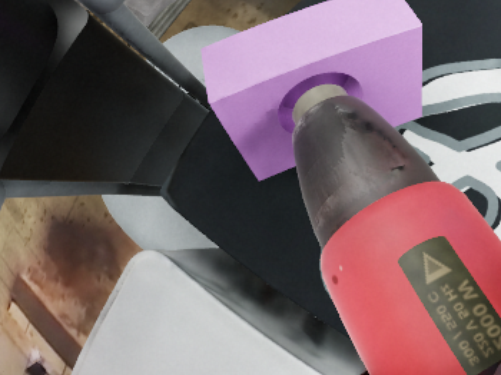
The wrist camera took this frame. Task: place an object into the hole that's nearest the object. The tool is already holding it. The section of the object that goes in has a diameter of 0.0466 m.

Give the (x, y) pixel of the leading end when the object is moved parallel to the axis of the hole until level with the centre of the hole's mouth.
(312, 88)
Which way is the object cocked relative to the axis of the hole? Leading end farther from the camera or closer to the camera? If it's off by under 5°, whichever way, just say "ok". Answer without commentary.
ok
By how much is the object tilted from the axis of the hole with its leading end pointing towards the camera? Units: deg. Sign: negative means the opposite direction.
-1
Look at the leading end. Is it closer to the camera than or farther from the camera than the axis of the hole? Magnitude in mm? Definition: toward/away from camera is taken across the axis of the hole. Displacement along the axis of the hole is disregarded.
closer, 17.3 mm
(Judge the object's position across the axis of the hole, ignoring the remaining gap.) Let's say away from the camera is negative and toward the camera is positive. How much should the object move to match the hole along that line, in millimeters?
-17.3 mm
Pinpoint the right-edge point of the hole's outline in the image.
(362, 89)
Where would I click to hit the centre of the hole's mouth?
(321, 106)
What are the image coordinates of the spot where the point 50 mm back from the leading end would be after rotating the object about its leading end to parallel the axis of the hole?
(351, 181)
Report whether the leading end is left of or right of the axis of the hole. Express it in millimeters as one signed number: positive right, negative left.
-0.7
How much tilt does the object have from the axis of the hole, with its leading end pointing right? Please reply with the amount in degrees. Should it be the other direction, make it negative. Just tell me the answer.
-5
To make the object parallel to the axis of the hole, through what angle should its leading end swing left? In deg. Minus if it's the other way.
-5
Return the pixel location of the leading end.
(319, 106)
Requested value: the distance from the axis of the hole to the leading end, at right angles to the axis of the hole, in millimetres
17.4 mm
